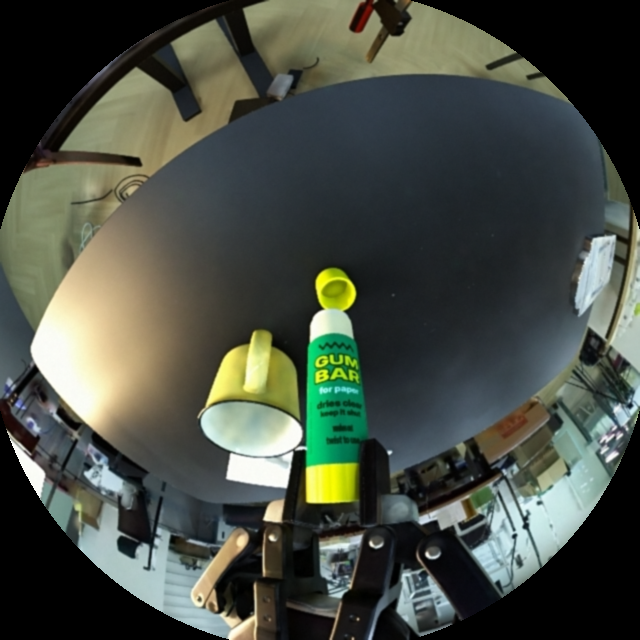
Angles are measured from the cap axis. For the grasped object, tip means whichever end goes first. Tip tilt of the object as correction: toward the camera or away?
As correction, the tip should be tilted 14° away from the camera.
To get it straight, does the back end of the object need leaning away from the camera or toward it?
Toward the camera
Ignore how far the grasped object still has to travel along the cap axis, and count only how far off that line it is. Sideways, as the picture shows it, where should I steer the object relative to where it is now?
Further right
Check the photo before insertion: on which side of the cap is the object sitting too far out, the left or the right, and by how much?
The left, 11.0 mm
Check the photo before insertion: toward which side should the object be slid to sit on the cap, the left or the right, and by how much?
The right, 11.0 mm
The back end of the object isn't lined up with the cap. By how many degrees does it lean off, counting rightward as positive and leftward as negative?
-10°
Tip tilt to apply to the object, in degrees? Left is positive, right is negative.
+10°
